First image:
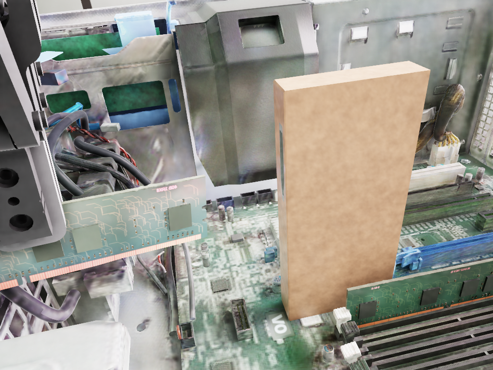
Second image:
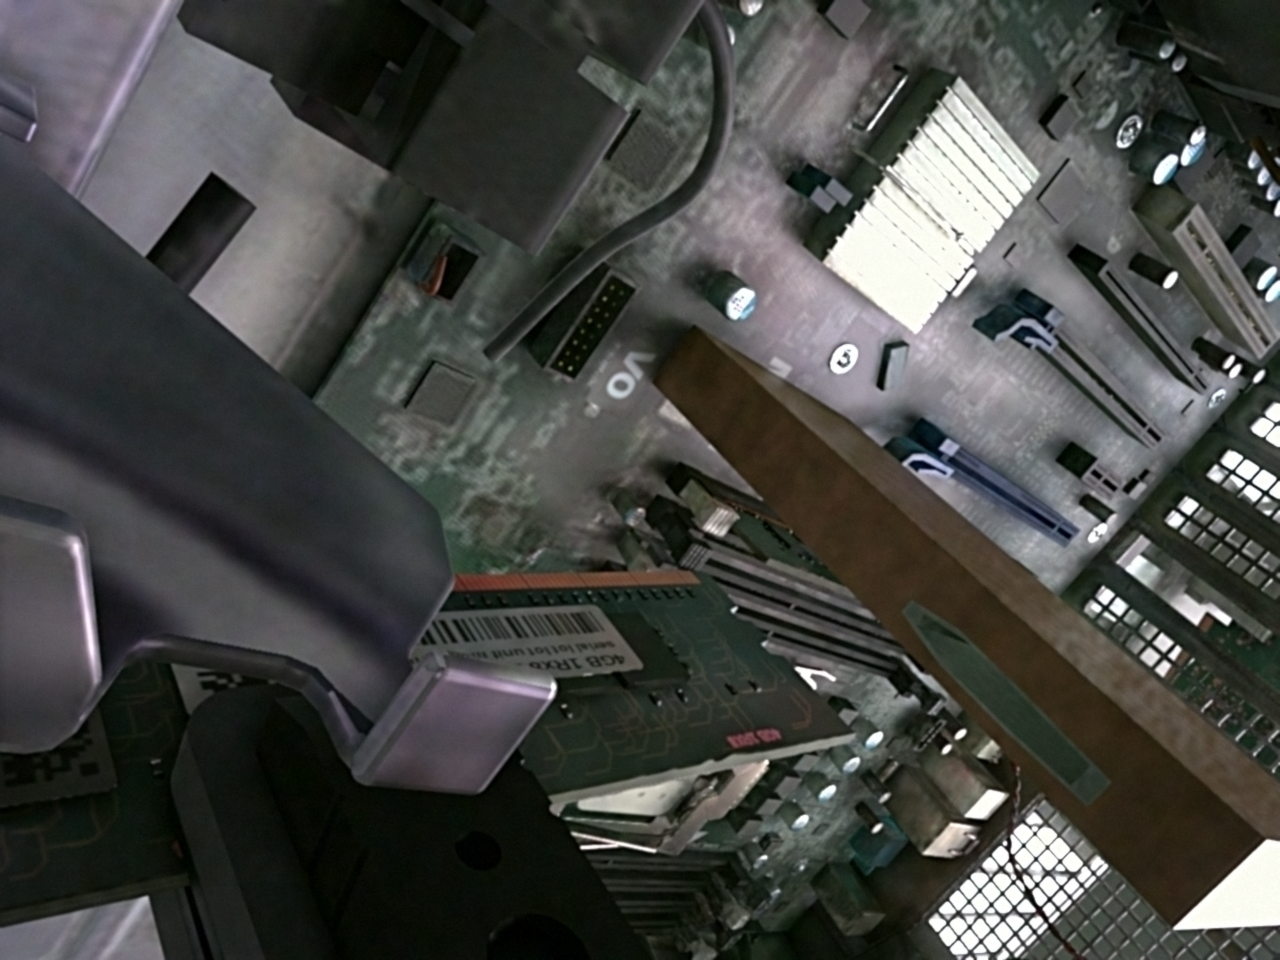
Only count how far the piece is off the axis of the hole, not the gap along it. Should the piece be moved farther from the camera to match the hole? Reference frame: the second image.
No
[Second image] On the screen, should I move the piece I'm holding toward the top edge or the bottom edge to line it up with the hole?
top
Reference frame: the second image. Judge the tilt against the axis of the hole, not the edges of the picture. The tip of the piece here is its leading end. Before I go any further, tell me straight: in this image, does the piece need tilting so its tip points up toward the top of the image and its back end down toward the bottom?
No
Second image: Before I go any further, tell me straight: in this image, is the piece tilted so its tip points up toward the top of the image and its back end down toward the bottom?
Yes
